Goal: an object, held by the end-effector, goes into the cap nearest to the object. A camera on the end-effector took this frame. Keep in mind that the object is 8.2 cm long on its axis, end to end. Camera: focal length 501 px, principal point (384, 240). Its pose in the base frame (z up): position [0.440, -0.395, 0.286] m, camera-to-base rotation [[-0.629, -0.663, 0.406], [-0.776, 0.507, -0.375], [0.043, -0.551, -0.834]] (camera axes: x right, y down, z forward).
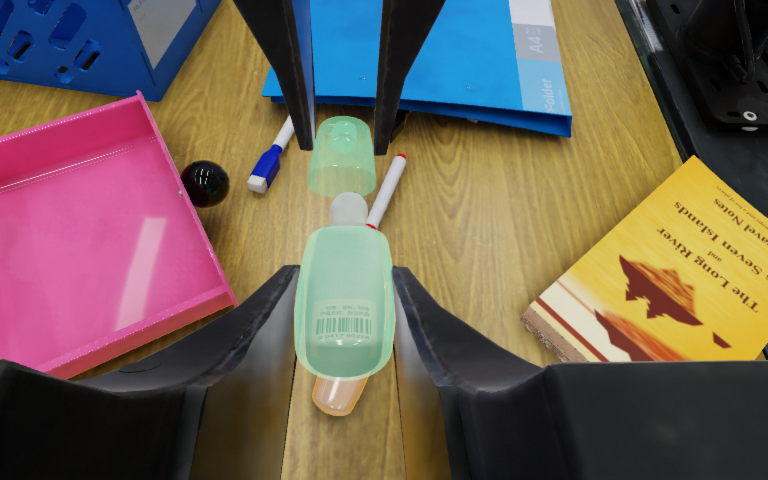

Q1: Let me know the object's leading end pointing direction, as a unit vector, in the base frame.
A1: [0.73, -0.57, -0.37]

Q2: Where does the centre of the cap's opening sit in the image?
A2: (341, 182)

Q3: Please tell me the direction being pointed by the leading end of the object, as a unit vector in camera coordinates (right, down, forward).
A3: [-0.04, -0.57, 0.82]

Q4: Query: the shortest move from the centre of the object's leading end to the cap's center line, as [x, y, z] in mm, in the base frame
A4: [2.4, 2.0, 3.0]

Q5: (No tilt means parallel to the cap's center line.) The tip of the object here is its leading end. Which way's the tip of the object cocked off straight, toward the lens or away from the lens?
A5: Away

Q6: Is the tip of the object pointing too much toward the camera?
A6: No

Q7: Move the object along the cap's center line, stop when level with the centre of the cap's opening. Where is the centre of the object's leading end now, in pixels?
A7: (350, 189)

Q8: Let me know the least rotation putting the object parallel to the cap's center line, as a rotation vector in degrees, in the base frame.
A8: [-6, -8, 0]

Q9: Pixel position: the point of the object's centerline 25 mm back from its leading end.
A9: (348, 230)

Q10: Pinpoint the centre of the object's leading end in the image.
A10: (350, 192)

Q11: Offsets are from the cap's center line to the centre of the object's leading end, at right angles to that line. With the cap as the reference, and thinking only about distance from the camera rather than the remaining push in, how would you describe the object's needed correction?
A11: Closer to the camera

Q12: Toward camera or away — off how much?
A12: 3.0 mm away from the camera.

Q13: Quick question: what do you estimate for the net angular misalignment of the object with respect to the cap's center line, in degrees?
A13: 10
